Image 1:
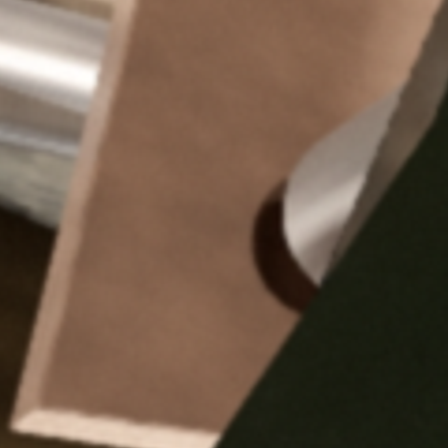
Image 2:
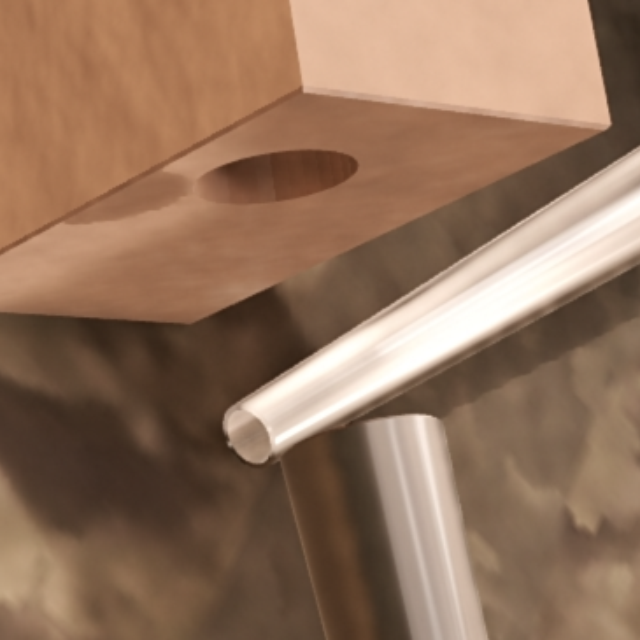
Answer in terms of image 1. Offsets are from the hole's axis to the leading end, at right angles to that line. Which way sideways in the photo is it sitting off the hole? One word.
left
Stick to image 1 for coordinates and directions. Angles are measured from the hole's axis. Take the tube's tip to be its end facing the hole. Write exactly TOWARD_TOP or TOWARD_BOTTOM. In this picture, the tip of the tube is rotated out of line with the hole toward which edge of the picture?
TOWARD_TOP
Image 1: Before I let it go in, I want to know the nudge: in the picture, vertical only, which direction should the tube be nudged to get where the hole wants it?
Up
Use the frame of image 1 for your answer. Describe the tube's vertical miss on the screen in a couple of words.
Too far down
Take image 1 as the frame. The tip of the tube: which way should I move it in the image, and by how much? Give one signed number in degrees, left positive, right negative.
3°
